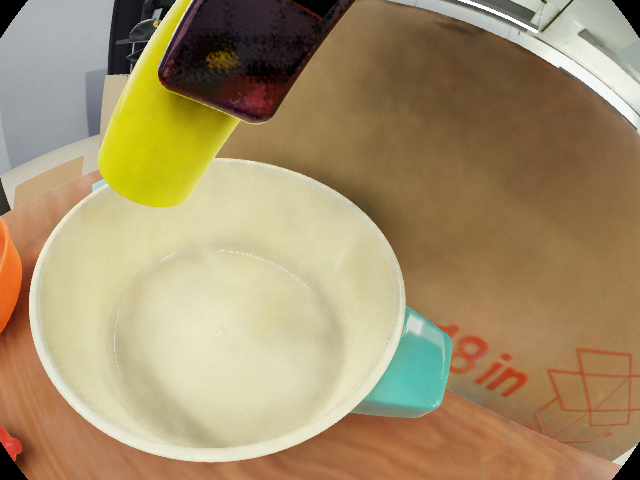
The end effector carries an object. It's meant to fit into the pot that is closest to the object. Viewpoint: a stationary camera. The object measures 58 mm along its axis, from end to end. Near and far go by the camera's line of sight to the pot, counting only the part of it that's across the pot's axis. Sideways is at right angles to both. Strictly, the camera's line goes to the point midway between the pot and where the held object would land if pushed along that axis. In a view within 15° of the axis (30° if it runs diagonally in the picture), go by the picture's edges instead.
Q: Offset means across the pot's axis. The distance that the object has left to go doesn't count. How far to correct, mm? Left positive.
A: -17.9 mm
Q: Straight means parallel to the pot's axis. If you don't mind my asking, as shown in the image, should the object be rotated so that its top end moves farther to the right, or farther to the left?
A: Its top end should move 27.5° farther to the left.
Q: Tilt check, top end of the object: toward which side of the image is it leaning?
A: Right
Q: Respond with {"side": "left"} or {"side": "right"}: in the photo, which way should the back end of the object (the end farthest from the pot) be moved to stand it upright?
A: {"side": "left"}
